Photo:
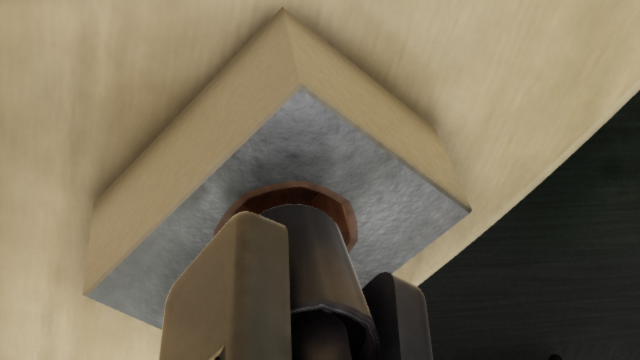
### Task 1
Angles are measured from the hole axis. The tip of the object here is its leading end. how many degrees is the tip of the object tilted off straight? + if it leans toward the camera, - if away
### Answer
-7°
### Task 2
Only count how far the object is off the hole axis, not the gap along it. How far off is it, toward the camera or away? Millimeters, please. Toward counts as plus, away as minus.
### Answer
+3.0 mm
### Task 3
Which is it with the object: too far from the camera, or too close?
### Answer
Too close to the camera, 3.0 mm.
